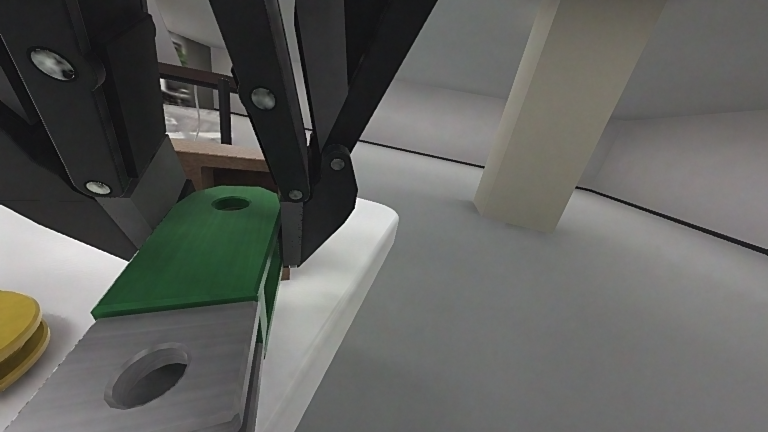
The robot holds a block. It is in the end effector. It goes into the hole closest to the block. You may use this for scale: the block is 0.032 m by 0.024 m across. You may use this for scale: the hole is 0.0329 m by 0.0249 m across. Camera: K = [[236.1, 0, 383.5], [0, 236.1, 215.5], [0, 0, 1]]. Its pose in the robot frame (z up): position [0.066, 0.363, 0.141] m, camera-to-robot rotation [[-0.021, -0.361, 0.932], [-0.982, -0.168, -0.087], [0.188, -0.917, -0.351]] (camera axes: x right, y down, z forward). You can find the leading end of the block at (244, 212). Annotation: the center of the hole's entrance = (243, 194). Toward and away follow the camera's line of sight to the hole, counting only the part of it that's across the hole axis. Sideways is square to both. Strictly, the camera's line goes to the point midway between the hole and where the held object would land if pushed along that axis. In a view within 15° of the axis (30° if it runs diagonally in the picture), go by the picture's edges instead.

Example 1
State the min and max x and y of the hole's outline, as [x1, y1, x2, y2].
[200, 165, 279, 217]

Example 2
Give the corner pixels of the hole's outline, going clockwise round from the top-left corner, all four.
(200, 165), (279, 172), (278, 217), (204, 216)

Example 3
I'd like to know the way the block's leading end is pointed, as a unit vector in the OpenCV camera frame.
[-0.30, -0.48, 0.83]

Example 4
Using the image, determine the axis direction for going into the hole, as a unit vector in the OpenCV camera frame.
[-0.39, -0.40, 0.83]

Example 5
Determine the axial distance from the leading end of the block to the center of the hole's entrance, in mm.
25

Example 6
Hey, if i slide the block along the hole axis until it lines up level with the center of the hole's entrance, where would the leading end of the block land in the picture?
(249, 193)

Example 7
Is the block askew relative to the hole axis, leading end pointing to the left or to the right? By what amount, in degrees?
3.1° right

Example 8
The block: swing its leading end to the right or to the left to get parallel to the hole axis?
left

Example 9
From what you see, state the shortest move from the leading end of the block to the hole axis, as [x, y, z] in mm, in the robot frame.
[-1.0, 2.5, -0.4]

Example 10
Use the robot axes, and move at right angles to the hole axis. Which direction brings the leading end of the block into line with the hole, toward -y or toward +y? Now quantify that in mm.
2 mm +y

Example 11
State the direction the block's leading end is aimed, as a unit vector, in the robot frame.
[0.95, 0.30, 0.09]

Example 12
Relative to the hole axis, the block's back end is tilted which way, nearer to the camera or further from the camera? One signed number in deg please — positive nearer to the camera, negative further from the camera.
-6.2

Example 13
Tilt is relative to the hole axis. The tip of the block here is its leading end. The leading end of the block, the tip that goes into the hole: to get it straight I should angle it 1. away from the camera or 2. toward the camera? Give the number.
1

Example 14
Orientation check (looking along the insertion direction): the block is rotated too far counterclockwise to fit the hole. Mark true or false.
True

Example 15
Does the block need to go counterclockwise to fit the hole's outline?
No
